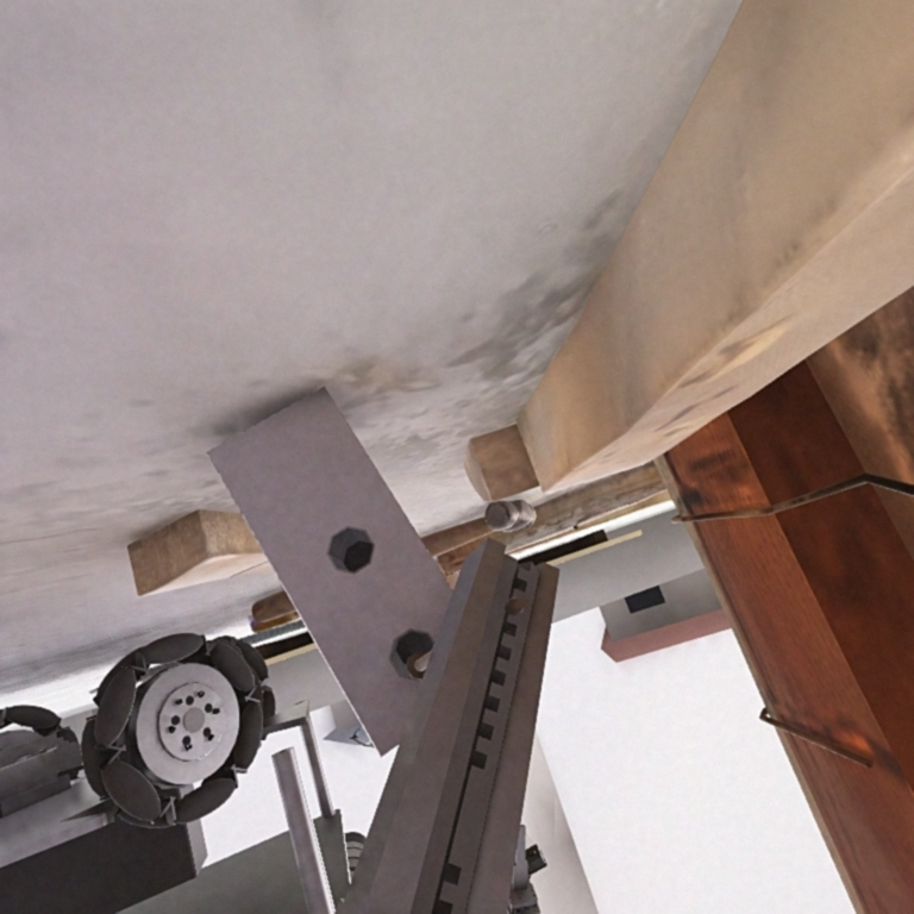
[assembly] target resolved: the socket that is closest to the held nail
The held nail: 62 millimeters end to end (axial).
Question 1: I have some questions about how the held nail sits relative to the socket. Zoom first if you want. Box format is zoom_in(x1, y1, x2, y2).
zoom_in(370, 580, 500, 710)
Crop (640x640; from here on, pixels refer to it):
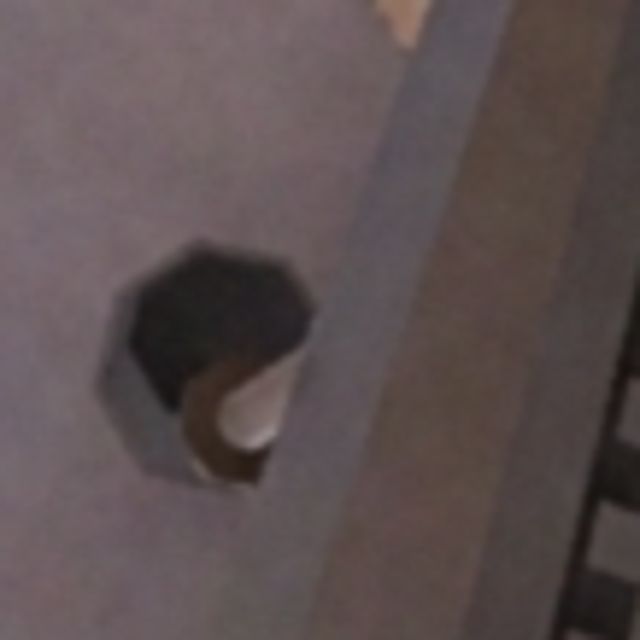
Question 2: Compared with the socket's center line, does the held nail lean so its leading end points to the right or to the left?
left
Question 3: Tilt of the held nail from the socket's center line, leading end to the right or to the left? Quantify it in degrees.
left, 16.0 degrees
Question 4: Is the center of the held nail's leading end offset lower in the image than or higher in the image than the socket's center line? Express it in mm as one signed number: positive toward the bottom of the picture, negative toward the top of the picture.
2.5
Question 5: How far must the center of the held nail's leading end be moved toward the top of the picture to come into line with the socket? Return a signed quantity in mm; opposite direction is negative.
2.5
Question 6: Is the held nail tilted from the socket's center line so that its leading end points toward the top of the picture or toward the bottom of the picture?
down
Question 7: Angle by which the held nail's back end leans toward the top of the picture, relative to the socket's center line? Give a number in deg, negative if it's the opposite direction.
14.3
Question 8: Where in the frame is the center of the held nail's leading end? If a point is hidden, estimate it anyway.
[238, 422]
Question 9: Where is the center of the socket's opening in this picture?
[216, 365]
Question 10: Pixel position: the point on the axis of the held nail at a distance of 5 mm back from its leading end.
[267, 405]
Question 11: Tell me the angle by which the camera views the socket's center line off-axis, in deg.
4.2 degrees
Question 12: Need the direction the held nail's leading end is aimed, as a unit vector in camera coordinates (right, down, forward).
[-0.33, 0.47, 0.82]
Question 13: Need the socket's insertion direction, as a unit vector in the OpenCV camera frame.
[-0.06, 0.25, 0.96]
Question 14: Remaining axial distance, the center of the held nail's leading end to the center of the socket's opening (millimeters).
Hard to tell from nearly end-on: roughly 0 to 11 mm. A look from the side would settle it.
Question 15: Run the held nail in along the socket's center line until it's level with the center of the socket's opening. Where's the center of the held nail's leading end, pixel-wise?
[238, 416]
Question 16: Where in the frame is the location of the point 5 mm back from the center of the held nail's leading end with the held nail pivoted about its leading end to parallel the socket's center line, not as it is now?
[238, 432]
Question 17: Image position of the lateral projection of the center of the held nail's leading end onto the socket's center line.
[215, 370]
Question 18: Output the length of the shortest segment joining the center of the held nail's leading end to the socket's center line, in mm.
2.8 mm
